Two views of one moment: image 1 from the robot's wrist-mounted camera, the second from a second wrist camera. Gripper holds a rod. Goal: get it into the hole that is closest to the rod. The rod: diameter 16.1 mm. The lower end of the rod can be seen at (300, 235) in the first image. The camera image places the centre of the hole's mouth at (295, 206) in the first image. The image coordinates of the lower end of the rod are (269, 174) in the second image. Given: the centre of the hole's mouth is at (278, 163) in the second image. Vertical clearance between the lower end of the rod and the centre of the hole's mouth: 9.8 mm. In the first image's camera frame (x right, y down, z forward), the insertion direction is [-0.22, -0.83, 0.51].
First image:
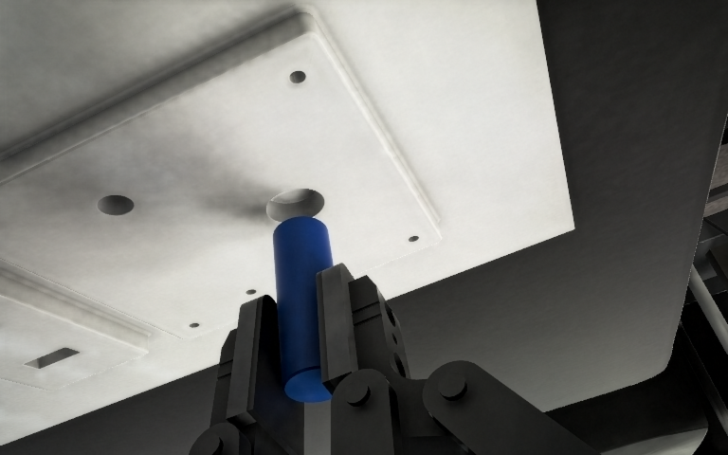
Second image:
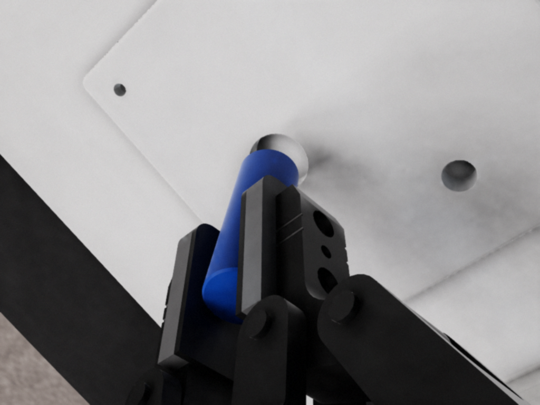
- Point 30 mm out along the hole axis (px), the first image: (313, 296)
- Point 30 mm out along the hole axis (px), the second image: (247, 205)
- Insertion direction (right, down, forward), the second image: [0.26, -0.40, 0.88]
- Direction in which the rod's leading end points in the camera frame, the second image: [0.13, -0.56, 0.82]
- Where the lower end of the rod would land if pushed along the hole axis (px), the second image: (278, 161)
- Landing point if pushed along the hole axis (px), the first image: (295, 207)

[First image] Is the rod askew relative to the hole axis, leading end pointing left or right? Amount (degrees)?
Right, 4°

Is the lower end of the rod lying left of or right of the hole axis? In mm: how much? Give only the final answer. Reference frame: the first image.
Left, 0.2 mm

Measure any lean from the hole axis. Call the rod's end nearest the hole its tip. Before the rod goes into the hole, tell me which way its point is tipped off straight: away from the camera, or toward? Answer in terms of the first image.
Away

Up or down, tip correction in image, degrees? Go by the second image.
Down 10°
